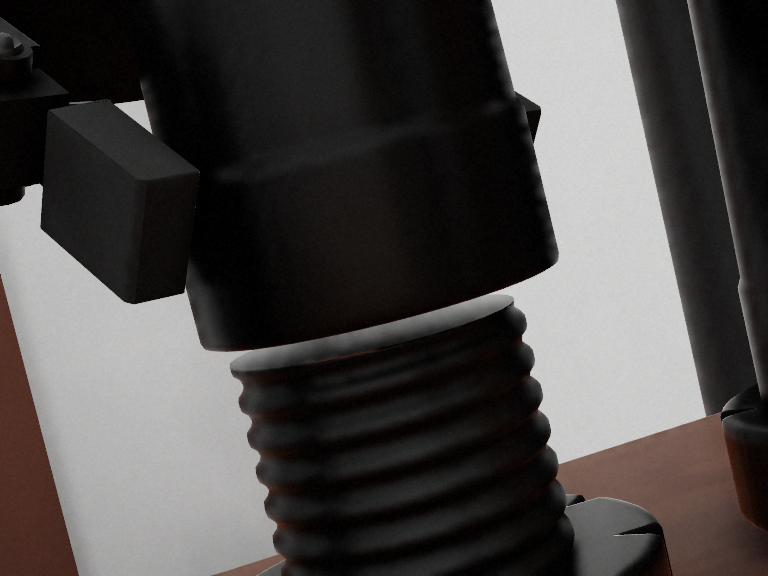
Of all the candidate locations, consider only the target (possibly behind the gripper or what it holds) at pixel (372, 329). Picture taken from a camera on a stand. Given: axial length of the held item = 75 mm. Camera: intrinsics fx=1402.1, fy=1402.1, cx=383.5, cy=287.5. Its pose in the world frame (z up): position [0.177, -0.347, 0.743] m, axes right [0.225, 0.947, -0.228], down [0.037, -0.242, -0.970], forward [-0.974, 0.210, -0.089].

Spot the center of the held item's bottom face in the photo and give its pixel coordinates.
(381, 302)
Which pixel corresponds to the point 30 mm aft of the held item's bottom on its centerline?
(318, 52)
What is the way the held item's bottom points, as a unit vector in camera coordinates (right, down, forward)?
[0.24, 0.97, 0.10]
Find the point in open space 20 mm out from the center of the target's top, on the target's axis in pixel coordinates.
(333, 165)
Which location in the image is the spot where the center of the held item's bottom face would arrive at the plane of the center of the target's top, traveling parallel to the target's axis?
(386, 327)
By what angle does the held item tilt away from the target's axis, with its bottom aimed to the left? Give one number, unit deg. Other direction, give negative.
-1
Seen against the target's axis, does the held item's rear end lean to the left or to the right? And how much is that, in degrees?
Left, 1°
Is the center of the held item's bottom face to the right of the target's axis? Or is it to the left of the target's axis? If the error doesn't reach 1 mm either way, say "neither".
Right
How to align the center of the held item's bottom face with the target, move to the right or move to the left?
Left
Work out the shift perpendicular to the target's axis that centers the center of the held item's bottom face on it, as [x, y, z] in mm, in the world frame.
[-1.7, -1.5, 0.0]
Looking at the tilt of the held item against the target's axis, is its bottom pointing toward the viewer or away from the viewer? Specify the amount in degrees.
0°
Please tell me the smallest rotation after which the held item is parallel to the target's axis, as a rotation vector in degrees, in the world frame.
[-1, 0, 0]
